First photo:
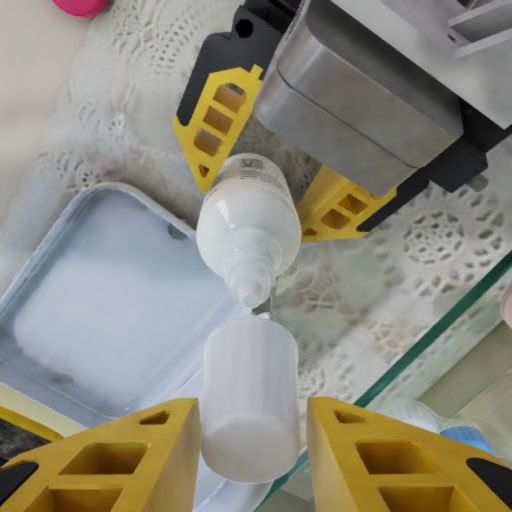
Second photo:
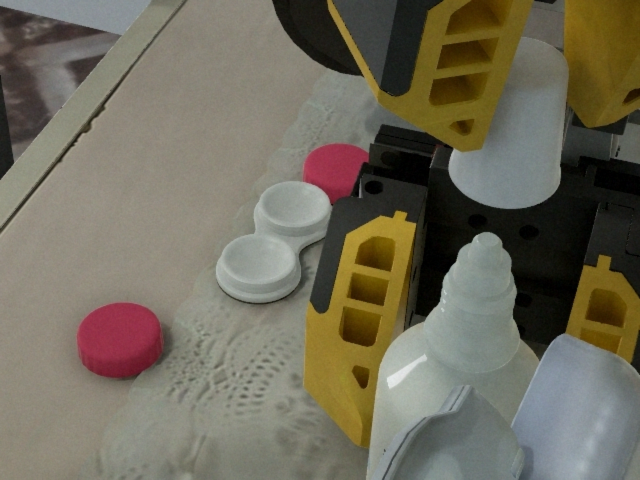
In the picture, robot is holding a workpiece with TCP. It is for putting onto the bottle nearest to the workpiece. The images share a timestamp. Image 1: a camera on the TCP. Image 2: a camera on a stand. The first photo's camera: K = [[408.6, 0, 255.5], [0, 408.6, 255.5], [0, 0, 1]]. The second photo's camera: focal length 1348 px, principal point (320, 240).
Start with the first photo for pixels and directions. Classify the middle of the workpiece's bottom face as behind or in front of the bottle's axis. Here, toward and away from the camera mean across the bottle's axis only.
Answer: behind
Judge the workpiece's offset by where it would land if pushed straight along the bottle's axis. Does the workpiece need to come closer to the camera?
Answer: Yes.
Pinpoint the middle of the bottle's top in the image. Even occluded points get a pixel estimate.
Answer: (250, 301)
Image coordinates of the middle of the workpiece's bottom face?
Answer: (251, 354)
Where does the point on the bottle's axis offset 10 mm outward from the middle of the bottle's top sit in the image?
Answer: (250, 319)
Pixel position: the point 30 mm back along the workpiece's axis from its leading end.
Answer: (250, 452)
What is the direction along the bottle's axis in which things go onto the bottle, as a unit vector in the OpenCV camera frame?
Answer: [-0.01, -0.43, 0.90]
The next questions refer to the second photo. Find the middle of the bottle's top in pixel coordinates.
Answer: (488, 239)
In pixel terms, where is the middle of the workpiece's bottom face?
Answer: (504, 173)
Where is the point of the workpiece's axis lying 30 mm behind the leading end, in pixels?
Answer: (520, 61)
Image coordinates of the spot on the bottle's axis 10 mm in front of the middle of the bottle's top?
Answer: (493, 206)
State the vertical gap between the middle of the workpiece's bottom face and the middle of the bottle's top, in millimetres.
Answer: 22.1 mm
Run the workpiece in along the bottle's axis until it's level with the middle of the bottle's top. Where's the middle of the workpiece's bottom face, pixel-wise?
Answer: (492, 247)
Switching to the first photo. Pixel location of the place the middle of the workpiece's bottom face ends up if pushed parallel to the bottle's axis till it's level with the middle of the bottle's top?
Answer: (250, 309)
